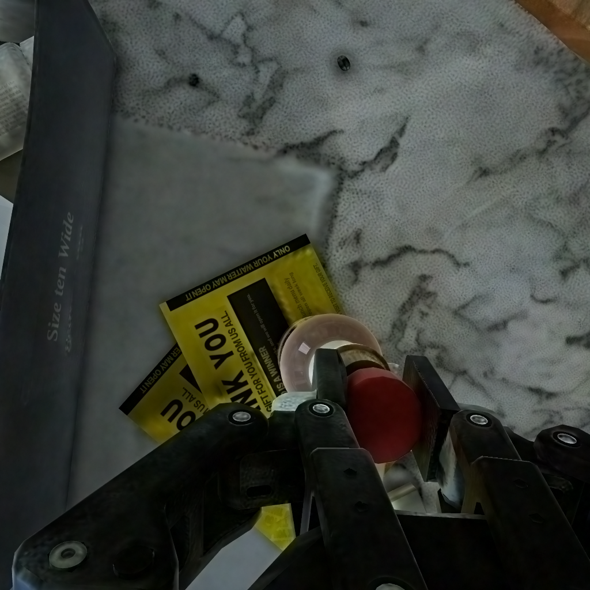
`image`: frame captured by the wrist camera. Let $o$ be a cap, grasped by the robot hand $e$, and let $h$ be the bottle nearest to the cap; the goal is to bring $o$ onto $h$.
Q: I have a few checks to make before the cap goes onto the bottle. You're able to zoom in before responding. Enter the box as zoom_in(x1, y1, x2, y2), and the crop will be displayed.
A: zoom_in(310, 310, 450, 450)
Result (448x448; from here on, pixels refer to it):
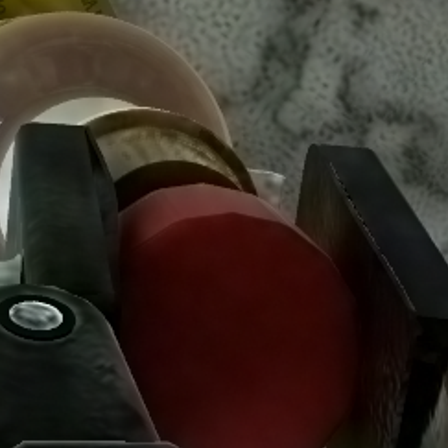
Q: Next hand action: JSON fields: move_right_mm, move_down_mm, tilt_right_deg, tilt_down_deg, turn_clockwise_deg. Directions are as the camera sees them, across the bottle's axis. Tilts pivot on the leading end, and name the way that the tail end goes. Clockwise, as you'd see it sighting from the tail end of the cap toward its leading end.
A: {"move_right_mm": -1.1, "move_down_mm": -4.4, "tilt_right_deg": 1, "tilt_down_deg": -6, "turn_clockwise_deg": 0}
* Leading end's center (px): (196, 308)
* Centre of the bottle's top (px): (173, 254)
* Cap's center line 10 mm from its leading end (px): (216, 339)
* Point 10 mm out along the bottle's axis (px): (194, 268)
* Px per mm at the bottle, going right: 10.3
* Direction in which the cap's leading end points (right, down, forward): [-0.03, -0.06, 1.00]
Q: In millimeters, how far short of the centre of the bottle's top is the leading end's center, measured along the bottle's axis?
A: Unclear from nearly end-on: about 0 to 13 mm. A side view would settle it.
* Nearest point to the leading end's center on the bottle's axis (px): (183, 261)
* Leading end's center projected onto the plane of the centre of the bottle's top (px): (185, 300)
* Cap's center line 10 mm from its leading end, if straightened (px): (218, 326)
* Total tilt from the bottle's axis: 6°
